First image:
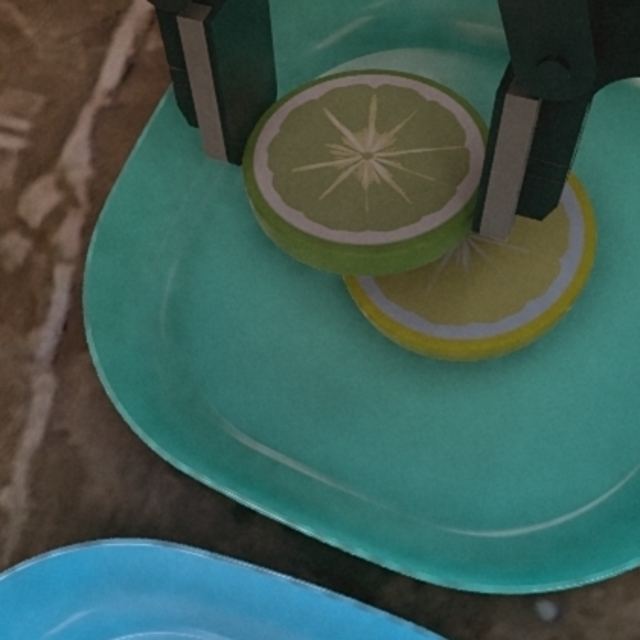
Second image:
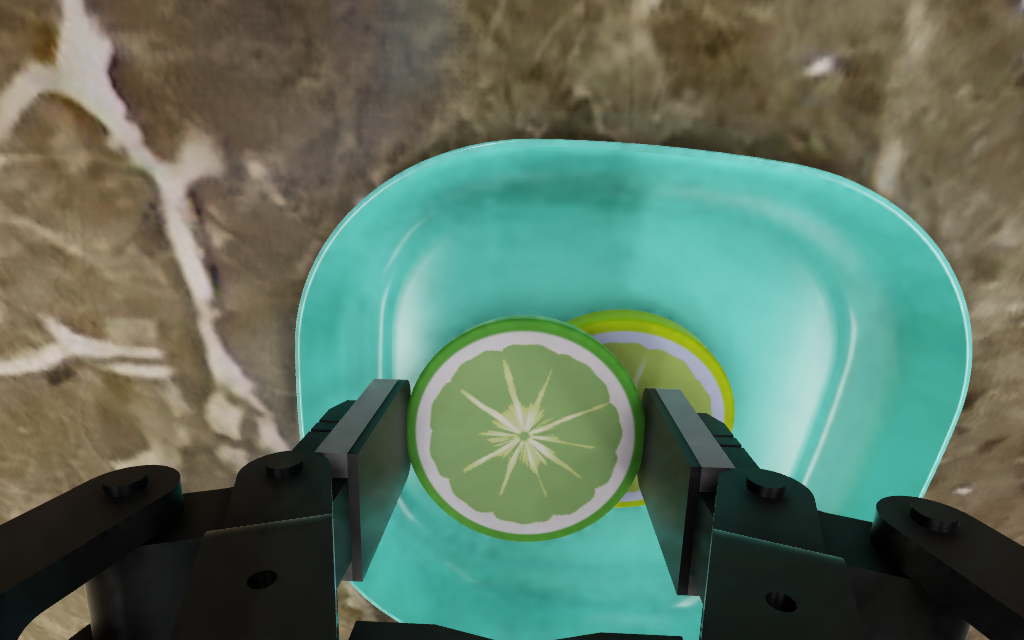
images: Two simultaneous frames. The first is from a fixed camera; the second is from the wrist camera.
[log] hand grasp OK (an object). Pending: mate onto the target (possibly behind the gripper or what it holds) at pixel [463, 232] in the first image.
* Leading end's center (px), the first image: (367, 183)
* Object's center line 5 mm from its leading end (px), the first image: (367, 166)
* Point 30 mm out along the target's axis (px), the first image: (463, 148)
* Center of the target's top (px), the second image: (618, 422)
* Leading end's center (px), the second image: (525, 420)
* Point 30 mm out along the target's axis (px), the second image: (633, 518)
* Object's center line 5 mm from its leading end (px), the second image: (524, 430)
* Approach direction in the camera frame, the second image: [0.08, -0.42, 0.90]
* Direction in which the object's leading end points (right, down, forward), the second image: [0.05, -0.23, 0.97]
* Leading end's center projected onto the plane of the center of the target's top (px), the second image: (526, 407)
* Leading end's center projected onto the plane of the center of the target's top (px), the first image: (369, 196)

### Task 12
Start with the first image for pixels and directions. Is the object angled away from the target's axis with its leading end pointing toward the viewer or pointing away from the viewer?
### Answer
Toward

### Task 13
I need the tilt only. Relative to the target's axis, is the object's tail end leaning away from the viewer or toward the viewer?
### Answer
Away

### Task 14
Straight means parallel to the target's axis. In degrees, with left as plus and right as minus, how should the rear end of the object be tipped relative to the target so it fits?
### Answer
+6°

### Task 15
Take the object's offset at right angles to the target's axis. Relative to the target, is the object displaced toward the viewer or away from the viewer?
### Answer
Away from the viewer
